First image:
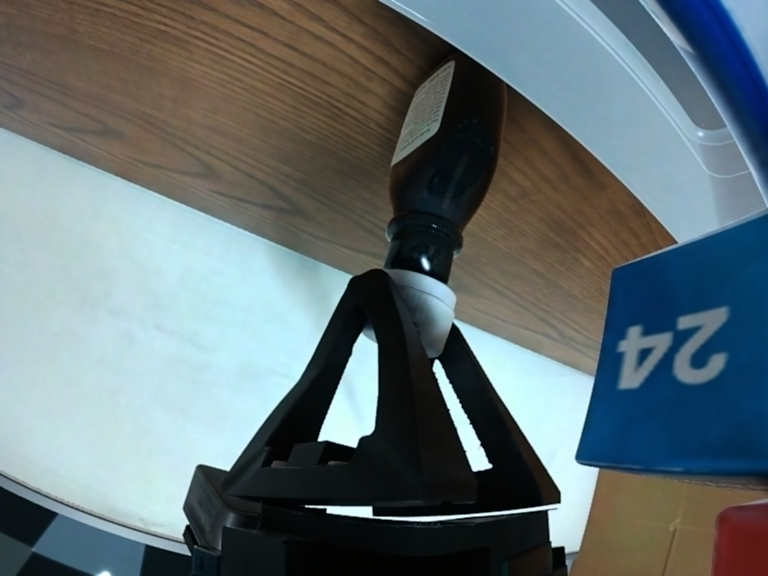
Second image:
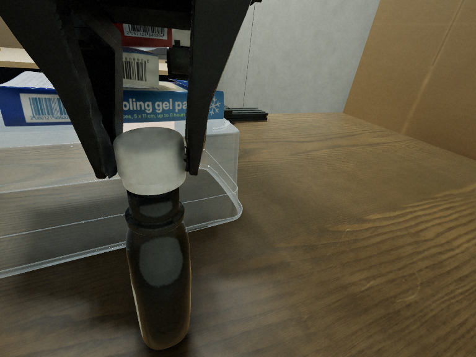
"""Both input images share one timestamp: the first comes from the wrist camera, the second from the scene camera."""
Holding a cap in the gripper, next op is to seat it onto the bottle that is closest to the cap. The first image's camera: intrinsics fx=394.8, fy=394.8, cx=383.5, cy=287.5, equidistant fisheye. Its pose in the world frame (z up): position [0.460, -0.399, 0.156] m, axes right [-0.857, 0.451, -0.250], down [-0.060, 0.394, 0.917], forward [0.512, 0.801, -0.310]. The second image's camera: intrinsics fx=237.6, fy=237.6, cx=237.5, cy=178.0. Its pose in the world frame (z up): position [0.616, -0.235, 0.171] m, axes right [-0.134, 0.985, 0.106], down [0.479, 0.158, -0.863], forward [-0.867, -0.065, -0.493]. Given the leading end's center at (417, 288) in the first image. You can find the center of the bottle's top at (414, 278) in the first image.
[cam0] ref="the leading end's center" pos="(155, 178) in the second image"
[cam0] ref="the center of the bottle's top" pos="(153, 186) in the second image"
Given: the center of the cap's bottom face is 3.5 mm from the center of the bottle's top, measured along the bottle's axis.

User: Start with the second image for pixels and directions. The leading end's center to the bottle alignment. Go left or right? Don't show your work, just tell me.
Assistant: Left

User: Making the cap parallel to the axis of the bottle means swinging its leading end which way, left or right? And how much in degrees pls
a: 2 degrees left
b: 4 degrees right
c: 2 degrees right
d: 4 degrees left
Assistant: d

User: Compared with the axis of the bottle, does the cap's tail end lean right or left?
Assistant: Left
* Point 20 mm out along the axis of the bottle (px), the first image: (401, 331)
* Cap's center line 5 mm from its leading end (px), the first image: (413, 301)
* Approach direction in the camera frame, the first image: [0.25, -0.92, 0.31]
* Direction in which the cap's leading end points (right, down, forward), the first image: [0.31, -0.89, 0.33]
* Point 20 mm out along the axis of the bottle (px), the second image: (150, 147)
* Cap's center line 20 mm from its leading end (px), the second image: (149, 139)
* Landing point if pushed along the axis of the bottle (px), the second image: (156, 184)
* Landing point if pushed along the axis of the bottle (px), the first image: (419, 279)

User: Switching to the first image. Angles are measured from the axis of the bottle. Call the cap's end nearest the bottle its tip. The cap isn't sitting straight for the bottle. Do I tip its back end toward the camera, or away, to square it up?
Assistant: Away
